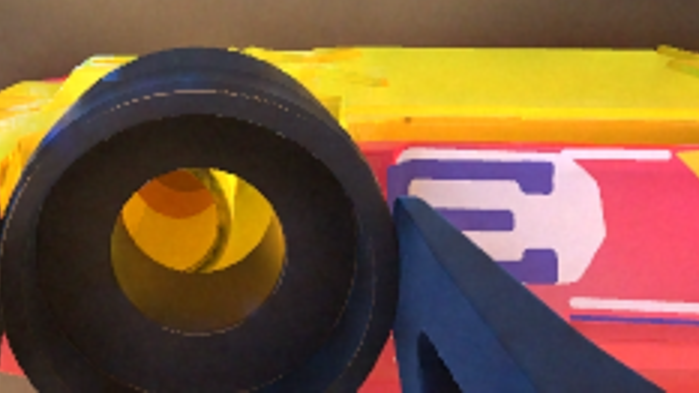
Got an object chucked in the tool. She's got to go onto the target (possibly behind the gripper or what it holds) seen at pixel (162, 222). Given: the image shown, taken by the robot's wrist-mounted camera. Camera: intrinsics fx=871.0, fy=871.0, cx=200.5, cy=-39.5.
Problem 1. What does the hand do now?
Tilt the object's back end 5° left and 6° toward the camera, pivoting on its leading end. Move the object 4 mm left and 6 mm away from the camera. Then slide it straight on.
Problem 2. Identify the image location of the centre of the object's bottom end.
[197, 199]
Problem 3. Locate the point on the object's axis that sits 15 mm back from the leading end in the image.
[197, 250]
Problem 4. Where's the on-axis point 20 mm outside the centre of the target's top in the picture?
[145, 275]
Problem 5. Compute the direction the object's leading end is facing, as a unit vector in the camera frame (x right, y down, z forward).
[-0.01, -0.15, 0.99]
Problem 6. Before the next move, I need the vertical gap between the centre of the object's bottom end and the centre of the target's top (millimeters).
4
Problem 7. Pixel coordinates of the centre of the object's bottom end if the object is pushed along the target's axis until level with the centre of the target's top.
[199, 190]
